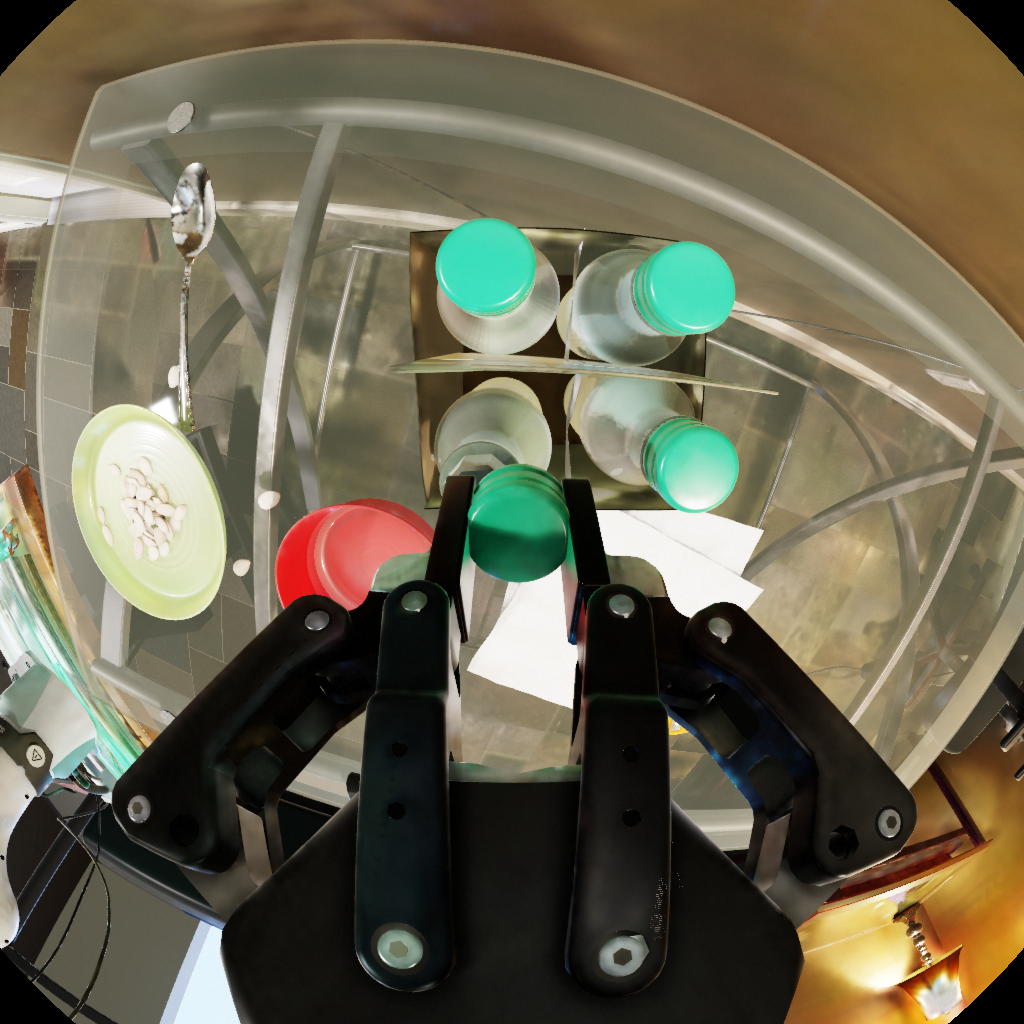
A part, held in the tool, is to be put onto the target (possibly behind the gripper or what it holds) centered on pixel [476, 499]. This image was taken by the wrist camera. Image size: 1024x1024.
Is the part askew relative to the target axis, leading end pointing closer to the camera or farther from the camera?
closer
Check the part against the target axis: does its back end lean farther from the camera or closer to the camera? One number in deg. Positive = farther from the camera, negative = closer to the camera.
3.7
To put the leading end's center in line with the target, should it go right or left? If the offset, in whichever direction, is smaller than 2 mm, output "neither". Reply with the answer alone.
left
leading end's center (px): [519, 509]
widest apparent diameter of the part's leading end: 98 px
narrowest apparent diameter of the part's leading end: 90 px
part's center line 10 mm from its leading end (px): [518, 526]
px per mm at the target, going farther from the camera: 3.5
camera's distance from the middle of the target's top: 12.7 cm
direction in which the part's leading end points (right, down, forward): [0.03, -0.40, 0.91]
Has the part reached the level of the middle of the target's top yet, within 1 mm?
no
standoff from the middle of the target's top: 7.0 mm
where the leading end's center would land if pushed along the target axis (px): [519, 501]
